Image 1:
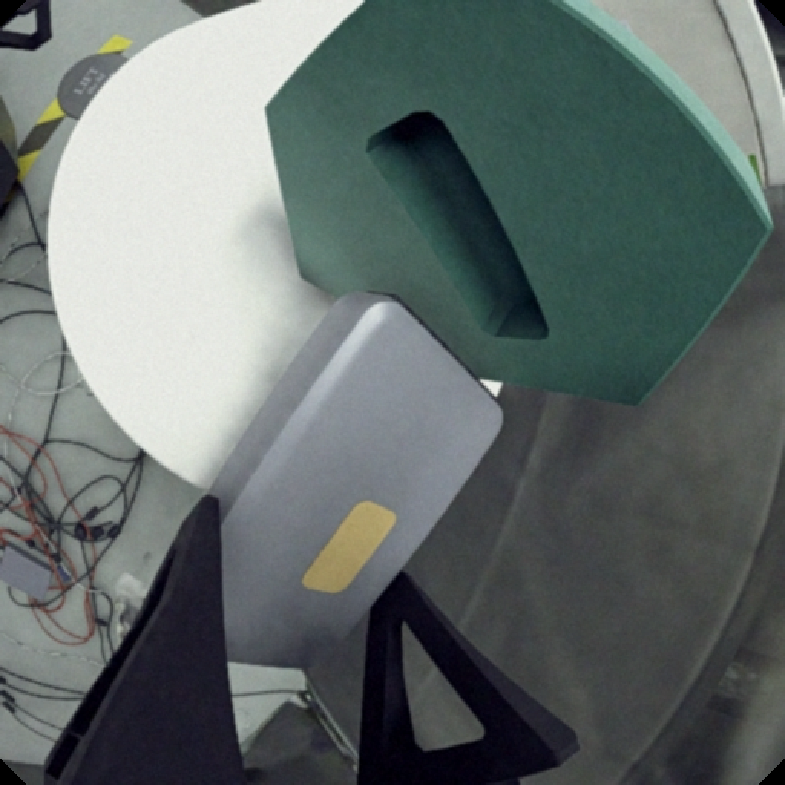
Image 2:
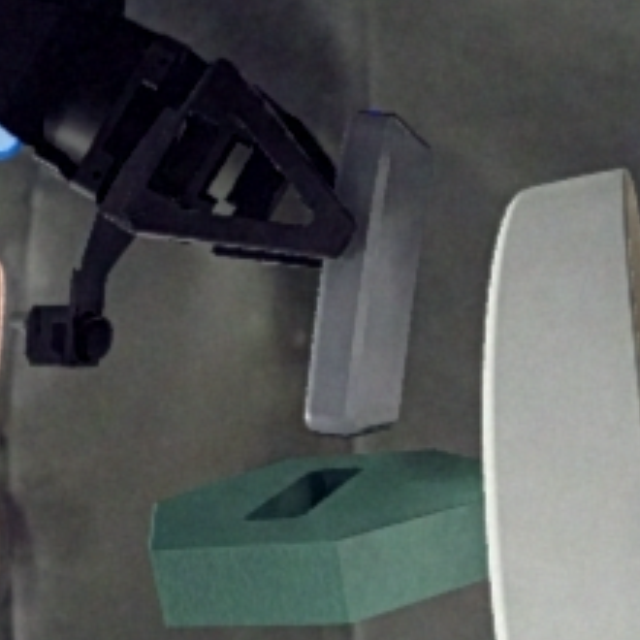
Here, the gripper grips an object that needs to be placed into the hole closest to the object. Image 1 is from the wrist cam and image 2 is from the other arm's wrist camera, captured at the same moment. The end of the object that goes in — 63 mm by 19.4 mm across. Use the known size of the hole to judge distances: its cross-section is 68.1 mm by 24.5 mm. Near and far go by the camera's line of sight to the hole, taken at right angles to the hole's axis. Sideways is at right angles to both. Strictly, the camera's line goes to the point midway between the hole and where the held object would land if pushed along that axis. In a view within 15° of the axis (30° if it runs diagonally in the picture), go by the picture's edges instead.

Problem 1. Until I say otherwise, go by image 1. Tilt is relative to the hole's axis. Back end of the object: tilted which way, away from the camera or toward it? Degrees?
Away from the camera, 14°
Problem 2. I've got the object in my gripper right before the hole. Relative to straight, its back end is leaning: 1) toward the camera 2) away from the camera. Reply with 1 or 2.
2
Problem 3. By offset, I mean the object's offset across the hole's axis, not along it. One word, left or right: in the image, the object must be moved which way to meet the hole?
left
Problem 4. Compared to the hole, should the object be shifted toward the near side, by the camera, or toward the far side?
Toward the near side, 24.0 mm.
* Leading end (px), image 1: [442, 351]
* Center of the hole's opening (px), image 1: [466, 243]
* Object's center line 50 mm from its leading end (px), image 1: [340, 498]
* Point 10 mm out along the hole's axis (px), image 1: [447, 267]
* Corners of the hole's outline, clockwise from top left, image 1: [358, 143], [431, 103], [554, 341], [484, 336]
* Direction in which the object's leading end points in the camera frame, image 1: [0.57, -0.82, 0.07]
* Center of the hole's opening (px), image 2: [306, 491]
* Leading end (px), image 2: [353, 431]
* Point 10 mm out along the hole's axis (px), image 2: [302, 465]
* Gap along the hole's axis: 16.4 mm
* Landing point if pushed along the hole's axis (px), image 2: [358, 473]
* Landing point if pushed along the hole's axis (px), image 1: [469, 311]
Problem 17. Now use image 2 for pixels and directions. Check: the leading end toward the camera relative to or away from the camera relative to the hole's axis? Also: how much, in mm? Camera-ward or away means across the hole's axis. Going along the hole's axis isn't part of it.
Away, 16.7 mm
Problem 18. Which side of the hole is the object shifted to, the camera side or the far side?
The far side, 16.7 mm.
